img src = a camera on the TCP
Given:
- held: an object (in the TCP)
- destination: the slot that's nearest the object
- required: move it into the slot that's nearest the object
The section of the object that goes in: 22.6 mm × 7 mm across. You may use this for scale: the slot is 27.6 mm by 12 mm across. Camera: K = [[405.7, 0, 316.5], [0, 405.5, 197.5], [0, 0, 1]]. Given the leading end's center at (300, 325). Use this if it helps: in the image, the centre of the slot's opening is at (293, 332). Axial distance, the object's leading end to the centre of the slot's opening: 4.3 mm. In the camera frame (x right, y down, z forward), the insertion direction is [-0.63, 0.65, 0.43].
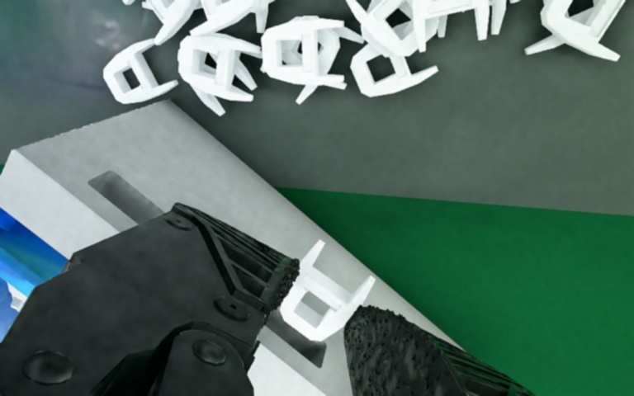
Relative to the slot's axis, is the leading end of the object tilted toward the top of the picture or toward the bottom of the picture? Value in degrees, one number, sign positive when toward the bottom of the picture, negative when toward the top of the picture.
10.6
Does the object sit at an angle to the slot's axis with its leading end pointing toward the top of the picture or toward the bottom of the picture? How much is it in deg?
10.6° down
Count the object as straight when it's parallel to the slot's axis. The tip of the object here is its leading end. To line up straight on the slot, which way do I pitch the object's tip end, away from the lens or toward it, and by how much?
Toward the lens, 3.4°
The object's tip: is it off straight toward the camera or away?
Away, by 3.4°.
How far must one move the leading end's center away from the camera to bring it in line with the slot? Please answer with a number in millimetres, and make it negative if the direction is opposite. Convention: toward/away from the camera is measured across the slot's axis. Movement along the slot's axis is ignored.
0.4
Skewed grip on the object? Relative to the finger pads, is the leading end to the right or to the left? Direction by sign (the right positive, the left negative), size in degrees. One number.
-1.7
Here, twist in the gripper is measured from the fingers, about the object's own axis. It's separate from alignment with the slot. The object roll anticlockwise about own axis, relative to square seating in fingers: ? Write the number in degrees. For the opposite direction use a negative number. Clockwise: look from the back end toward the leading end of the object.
-10.7
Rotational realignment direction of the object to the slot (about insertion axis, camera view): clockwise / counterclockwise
counterclockwise
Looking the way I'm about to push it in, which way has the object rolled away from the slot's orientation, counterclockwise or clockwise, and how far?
Clockwise, 9.4°.
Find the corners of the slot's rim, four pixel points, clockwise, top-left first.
(268, 296), (327, 344), (320, 370), (256, 318)
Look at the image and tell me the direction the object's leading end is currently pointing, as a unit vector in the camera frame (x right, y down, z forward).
[-0.47, 0.77, 0.43]
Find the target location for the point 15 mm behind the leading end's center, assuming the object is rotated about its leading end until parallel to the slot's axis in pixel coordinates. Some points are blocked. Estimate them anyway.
(328, 301)
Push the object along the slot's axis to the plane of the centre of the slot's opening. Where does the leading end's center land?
(292, 331)
